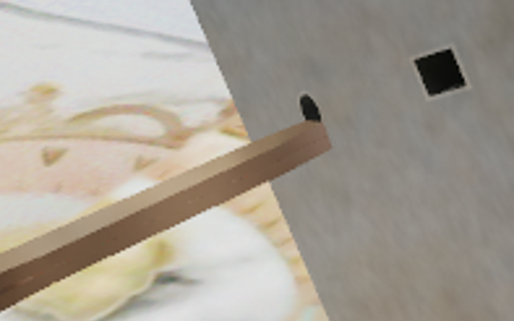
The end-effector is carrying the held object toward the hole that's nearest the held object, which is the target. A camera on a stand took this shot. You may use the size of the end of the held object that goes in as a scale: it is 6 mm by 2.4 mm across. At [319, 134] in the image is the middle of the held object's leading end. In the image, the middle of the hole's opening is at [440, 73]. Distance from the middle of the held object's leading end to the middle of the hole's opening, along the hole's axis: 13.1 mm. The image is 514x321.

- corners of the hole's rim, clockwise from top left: [413, 59], [451, 48], [466, 86], [429, 96]
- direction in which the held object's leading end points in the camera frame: [0.73, -0.43, 0.54]
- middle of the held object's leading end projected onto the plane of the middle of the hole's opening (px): [440, 81]
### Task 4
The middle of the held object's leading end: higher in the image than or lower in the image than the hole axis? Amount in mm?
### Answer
1 mm lower
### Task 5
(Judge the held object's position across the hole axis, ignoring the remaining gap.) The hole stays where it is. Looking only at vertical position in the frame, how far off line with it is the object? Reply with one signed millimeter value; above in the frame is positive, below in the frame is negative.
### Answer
-1 mm
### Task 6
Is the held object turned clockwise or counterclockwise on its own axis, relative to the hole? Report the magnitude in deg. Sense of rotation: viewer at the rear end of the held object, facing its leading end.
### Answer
9.9 degrees clockwise
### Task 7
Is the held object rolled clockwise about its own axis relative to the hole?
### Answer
yes
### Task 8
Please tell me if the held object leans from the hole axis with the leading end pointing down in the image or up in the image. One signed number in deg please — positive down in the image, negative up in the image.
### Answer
-1.1
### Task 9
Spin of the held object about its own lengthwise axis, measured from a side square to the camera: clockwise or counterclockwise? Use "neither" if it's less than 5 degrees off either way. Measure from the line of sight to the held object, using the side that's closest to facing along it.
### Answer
clockwise
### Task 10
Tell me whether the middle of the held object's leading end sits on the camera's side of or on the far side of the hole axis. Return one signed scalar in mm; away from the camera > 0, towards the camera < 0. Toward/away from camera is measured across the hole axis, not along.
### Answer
1
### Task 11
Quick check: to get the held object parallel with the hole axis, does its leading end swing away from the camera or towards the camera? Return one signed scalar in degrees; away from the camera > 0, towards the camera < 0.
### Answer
1.0
